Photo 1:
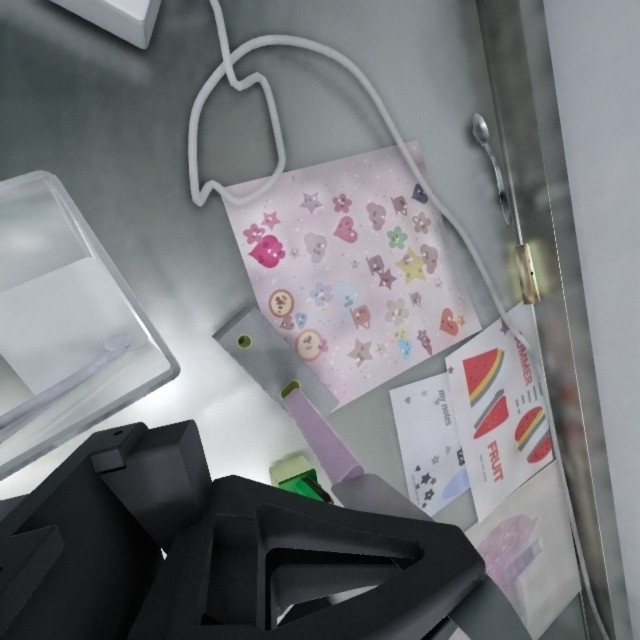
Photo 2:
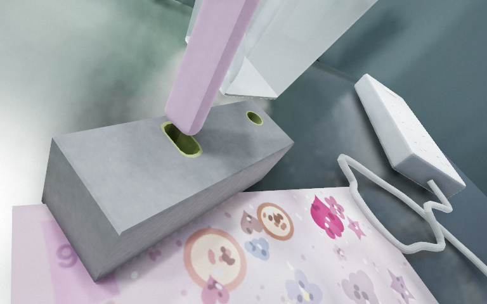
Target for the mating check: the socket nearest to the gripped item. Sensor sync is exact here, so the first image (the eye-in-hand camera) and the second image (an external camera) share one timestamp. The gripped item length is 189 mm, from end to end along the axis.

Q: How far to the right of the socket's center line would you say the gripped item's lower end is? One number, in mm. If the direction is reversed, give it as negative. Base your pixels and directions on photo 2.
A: -2.8
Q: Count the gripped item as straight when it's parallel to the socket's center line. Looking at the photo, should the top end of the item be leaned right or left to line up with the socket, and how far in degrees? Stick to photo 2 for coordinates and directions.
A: Right, 6°
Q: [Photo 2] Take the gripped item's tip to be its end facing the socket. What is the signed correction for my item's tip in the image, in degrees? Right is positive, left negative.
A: -6°
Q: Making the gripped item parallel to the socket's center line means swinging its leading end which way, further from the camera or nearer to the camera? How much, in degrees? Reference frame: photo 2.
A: further, 6°
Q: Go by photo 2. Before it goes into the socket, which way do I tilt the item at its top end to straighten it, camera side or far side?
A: Camera side
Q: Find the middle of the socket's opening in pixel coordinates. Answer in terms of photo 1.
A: (290, 390)
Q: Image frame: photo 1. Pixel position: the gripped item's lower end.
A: (291, 395)
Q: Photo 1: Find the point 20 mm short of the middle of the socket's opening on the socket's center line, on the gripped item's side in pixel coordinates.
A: (300, 397)
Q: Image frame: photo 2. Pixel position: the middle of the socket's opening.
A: (182, 138)
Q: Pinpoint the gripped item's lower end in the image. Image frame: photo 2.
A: (180, 125)
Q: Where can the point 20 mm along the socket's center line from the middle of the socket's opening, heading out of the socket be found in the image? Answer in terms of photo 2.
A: (204, 97)
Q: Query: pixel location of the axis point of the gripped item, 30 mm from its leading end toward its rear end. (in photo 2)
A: (210, 47)
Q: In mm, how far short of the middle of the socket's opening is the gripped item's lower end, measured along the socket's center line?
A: 4.9 mm
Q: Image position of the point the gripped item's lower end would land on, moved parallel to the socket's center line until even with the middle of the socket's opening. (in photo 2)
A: (175, 135)
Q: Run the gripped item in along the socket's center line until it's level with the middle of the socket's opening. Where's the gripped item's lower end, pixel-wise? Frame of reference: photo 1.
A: (289, 394)
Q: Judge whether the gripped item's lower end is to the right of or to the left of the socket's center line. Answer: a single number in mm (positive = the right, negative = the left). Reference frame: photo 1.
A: -0.8
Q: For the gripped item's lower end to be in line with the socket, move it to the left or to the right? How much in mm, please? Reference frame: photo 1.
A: right, 0.8 mm
